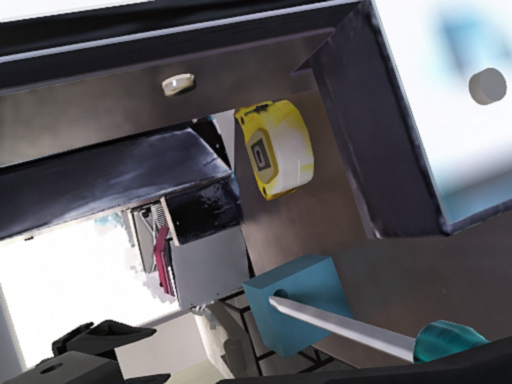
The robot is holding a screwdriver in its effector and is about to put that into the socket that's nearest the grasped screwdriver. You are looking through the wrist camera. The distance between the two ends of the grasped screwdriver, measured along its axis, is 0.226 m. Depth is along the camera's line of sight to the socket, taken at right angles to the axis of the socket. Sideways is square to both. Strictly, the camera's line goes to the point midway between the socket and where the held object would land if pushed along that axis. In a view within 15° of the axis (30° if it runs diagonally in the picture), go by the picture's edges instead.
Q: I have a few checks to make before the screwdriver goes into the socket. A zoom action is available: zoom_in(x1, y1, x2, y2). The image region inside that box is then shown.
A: zoom_in(210, 250, 310, 350)
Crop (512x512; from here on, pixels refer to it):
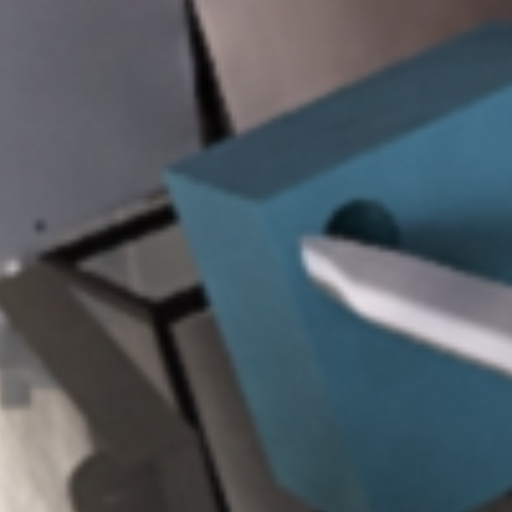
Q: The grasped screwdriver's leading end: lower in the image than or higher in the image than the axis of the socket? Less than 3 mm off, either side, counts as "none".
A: lower
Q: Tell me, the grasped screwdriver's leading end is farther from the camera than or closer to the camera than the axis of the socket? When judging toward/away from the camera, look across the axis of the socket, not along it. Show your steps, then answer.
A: Leading end at (308, 260), socket at (361, 244)
Gap along the axis ≈ 3.1 mm
Pushed straight in, it lands at (298, 256)
Its miss has a component of 55.6 px closer to the camera
Scale that way ≈ 8.0 px/mm
Offset = 55.6 / 8.0 = 7.0 mm
Final answer: closer
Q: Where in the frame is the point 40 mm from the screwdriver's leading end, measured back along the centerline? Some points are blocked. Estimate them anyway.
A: (458, 320)
